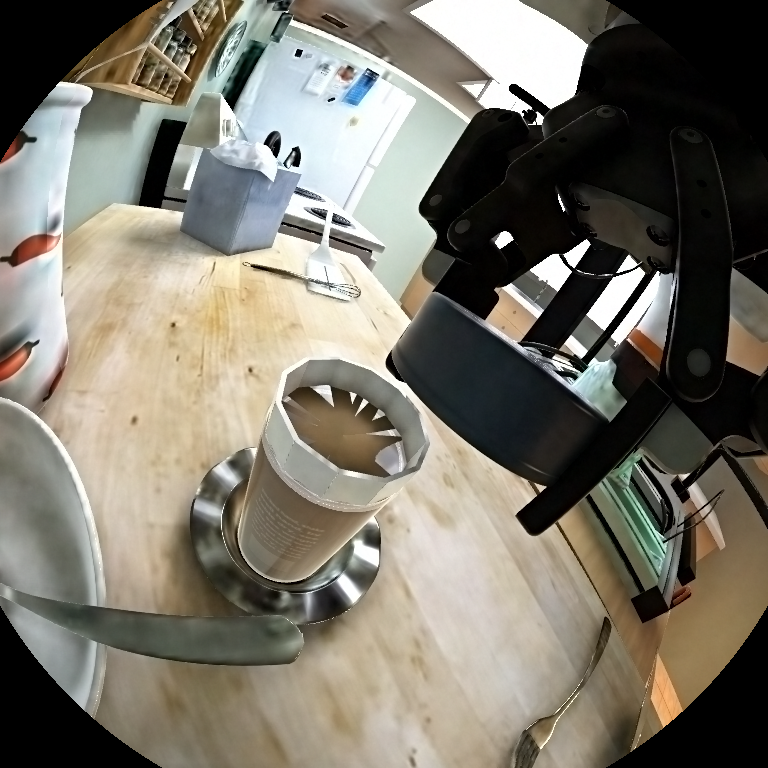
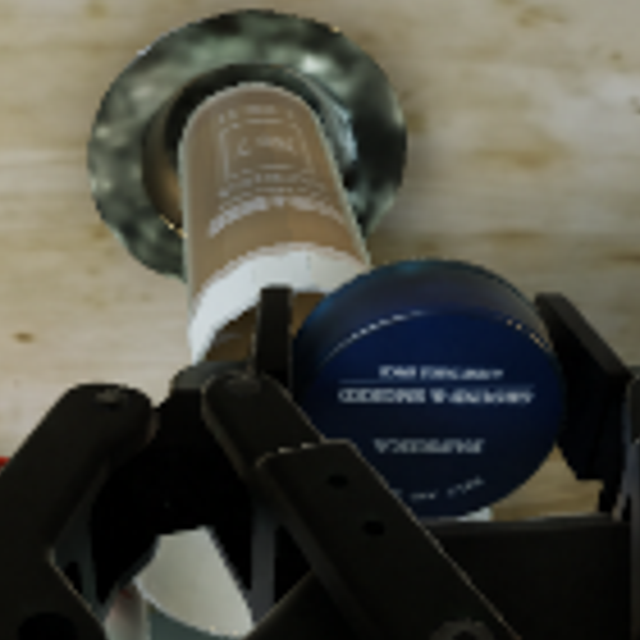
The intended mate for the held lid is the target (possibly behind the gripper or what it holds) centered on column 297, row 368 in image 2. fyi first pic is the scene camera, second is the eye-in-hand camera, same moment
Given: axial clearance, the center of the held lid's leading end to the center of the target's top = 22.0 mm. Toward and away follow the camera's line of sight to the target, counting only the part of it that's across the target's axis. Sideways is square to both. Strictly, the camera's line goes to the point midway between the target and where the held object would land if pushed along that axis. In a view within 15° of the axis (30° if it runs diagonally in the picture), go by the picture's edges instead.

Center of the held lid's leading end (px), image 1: (485,407)
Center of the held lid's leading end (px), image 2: (419,376)
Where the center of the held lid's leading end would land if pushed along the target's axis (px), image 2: (392,305)
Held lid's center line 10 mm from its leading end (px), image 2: (426,408)
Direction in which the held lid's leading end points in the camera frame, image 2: [-0.02, -0.47, 0.88]
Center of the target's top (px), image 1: (358,409)
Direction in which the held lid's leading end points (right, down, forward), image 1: [-0.49, 0.79, 0.36]
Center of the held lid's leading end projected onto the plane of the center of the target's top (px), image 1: (435,461)
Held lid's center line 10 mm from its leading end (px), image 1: (510,373)
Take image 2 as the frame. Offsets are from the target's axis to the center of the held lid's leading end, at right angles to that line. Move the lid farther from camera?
Yes
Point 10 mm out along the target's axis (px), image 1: (374,383)
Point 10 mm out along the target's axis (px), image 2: (304,400)
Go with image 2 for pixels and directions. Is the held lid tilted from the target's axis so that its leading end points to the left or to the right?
Right
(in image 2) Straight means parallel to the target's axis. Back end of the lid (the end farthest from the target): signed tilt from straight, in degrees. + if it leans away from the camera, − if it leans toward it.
-9°
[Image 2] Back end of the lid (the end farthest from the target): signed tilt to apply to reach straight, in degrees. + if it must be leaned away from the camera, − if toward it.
9°
